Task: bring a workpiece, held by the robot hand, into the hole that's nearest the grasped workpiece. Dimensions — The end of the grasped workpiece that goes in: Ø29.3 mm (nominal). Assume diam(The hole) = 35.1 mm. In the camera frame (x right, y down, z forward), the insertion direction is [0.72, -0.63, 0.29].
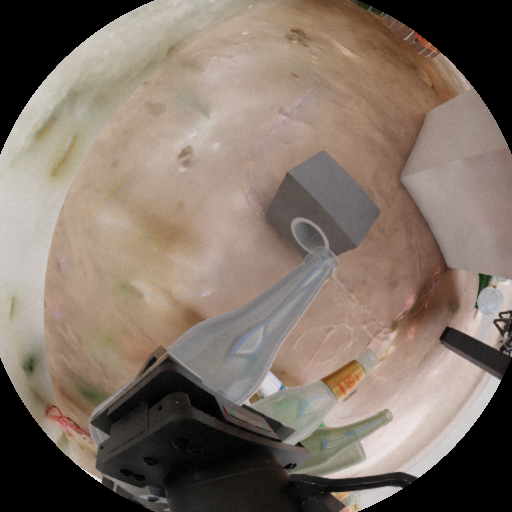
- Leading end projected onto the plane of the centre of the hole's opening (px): [327, 257]
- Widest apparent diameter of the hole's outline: 39 px
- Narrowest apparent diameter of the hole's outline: 21 px
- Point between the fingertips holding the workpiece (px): [188, 376]
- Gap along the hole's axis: 0.1 mm
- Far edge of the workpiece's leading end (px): [321, 261]
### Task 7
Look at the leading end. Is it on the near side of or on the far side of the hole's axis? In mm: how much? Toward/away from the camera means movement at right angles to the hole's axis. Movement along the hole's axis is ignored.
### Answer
2.2 mm to the far side
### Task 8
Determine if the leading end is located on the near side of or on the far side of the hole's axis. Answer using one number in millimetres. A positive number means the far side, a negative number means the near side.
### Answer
2.2
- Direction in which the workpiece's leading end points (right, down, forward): [0.72, -0.63, 0.29]
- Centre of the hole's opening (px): [309, 237]
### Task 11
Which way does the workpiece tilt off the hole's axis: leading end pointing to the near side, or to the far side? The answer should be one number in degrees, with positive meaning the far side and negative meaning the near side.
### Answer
0
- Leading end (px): [327, 257]
